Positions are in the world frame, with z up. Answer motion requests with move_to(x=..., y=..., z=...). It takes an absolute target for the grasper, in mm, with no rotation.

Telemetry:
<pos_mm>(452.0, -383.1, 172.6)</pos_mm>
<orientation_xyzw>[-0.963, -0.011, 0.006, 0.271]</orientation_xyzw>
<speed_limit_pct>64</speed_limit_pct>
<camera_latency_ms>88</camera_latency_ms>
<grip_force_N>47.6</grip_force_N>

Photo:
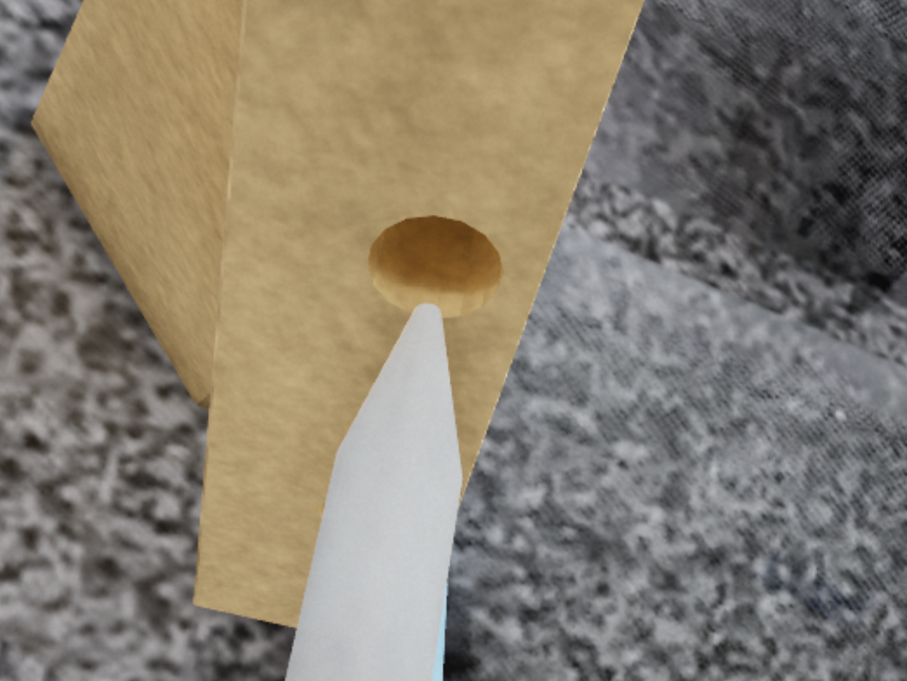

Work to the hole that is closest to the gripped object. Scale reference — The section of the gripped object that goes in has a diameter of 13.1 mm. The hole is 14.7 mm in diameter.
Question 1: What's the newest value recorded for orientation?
[-0.963, -0.011, 0.006, 0.271]
